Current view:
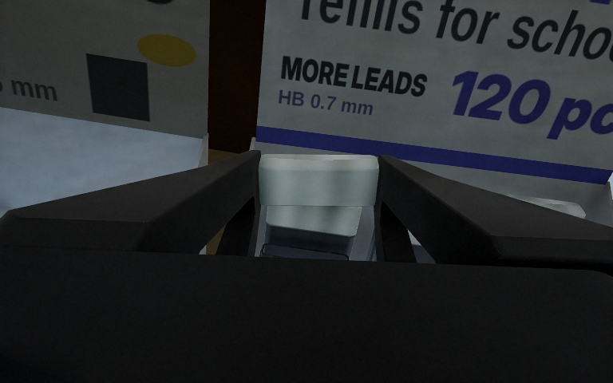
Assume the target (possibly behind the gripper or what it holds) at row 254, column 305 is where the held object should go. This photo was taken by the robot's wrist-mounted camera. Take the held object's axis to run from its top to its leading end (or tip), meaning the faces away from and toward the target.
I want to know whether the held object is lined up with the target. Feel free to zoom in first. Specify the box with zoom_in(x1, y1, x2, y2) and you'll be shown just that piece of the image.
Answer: zoom_in(100, 73, 410, 383)
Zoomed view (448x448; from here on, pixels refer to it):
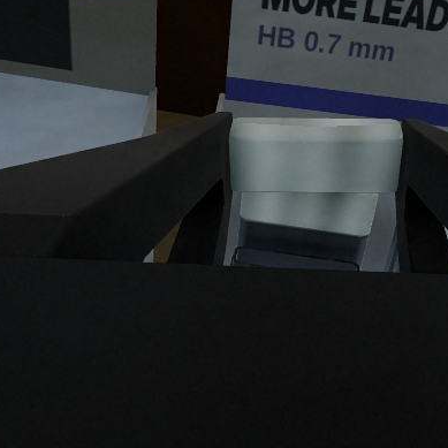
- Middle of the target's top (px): (296, 262)
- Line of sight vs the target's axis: 48.9°
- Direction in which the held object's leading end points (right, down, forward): [-0.01, 0.84, 0.54]
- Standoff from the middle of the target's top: 34.4 mm
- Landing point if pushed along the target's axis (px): (291, 308)
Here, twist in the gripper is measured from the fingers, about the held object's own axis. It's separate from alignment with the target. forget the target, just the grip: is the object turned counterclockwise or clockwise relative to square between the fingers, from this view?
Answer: counterclockwise
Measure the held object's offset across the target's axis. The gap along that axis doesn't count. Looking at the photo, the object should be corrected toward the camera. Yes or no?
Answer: No
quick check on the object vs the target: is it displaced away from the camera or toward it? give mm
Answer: toward the camera, 15.4 mm
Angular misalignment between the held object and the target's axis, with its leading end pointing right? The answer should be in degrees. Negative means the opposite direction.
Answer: 7.2
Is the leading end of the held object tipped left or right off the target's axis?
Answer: Right
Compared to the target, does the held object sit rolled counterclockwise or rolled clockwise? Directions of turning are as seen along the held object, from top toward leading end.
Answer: Counterclockwise
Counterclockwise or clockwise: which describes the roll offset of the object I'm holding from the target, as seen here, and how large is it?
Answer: Counterclockwise, 3.7°.
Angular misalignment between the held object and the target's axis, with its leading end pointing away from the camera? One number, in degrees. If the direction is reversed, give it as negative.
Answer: -0.3
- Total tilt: 7.2°
